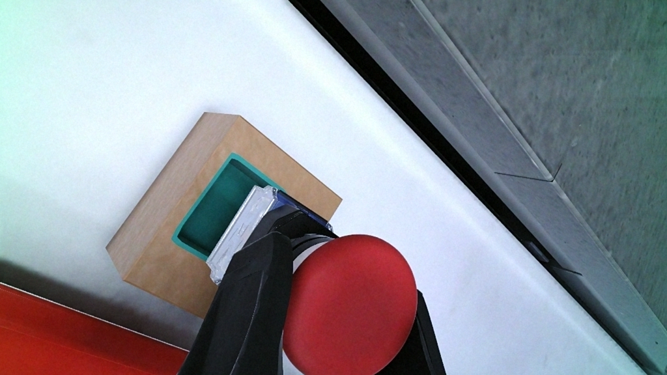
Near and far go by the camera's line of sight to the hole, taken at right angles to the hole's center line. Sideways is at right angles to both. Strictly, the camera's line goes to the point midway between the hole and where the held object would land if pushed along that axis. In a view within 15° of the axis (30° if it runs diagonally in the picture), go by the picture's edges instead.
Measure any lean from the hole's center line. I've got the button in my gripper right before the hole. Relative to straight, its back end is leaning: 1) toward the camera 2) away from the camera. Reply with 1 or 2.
1

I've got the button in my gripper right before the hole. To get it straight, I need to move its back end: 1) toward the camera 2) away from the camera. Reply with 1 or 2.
2

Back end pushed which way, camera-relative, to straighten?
Away from the camera.

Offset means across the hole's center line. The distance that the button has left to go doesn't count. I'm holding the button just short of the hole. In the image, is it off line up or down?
down

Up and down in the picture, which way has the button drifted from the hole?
Down

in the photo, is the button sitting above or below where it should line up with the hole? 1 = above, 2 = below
2

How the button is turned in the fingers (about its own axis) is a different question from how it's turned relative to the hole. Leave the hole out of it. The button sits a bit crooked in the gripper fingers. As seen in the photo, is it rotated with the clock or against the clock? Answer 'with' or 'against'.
with

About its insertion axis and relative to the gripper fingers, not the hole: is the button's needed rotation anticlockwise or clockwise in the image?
anticlockwise

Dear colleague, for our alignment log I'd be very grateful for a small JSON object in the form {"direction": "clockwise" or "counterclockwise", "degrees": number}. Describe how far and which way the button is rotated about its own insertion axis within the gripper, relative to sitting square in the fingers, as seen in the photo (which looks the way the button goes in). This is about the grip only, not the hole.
{"direction": "clockwise", "degrees": 6}

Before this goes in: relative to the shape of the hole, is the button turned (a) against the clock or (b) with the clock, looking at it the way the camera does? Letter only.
a

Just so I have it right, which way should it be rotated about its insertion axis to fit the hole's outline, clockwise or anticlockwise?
Clockwise

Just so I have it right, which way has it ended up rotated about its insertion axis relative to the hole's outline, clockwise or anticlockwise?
Anticlockwise
